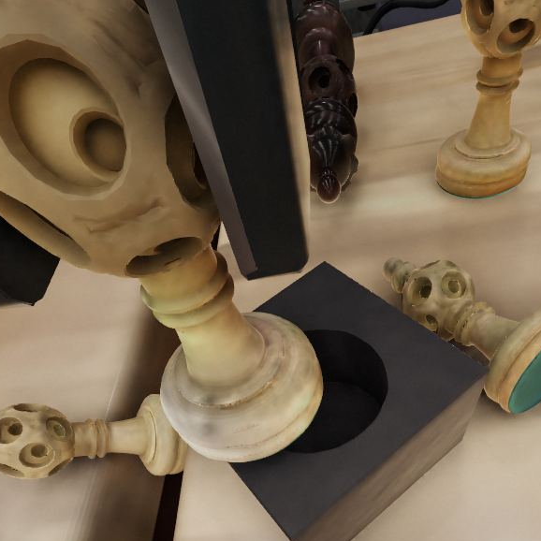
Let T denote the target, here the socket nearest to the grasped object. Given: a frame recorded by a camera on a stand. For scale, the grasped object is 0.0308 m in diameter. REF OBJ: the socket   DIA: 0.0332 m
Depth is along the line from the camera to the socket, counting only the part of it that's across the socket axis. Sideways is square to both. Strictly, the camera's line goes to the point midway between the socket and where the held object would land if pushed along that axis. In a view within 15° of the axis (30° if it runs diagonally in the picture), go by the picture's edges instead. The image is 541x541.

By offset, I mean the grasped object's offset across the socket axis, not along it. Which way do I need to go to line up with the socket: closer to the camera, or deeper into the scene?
Deeper into the scene.
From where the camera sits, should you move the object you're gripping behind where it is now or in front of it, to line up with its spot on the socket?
Behind
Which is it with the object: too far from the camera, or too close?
Too close to the camera, 1.1 mm.
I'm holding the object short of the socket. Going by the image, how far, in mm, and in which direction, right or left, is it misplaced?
13.1 mm, left
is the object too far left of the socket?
yes
